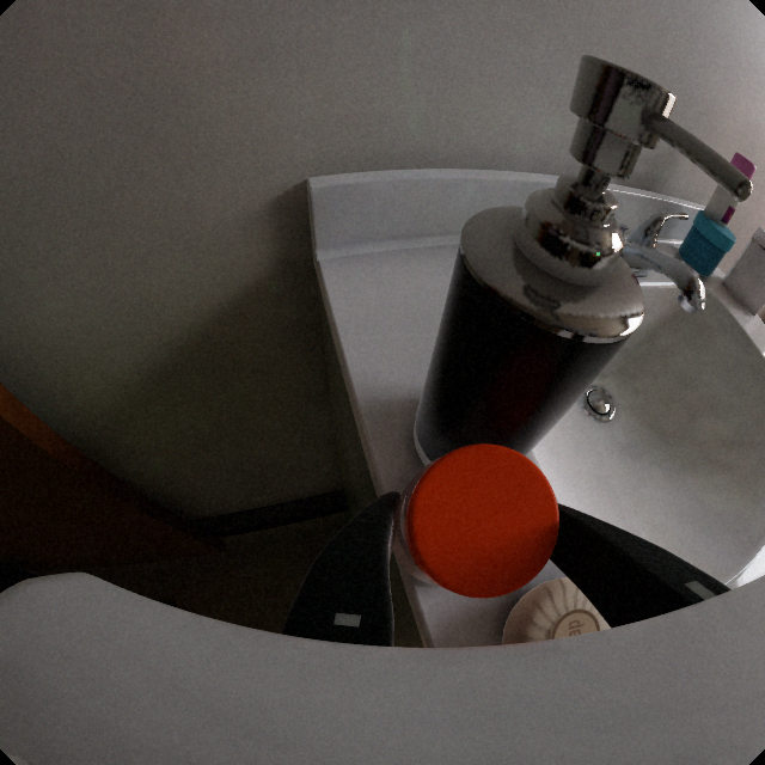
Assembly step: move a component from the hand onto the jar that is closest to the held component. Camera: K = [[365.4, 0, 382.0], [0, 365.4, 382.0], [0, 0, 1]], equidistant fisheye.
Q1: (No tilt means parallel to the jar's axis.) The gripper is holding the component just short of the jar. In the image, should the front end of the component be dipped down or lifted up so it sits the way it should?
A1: down
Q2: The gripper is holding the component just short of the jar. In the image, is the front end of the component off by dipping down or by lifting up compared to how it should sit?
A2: up
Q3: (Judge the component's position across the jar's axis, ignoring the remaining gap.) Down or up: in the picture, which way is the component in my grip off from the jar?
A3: down
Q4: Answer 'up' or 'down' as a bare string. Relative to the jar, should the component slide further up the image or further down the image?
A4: up
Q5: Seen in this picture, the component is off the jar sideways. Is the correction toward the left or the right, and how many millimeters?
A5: Toward the left, 2.0 mm
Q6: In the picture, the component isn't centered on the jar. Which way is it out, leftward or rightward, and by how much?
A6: Rightward, 2.0 mm
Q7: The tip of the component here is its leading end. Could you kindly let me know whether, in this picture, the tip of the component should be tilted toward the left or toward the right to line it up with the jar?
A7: The tip should be tilted toward the left.
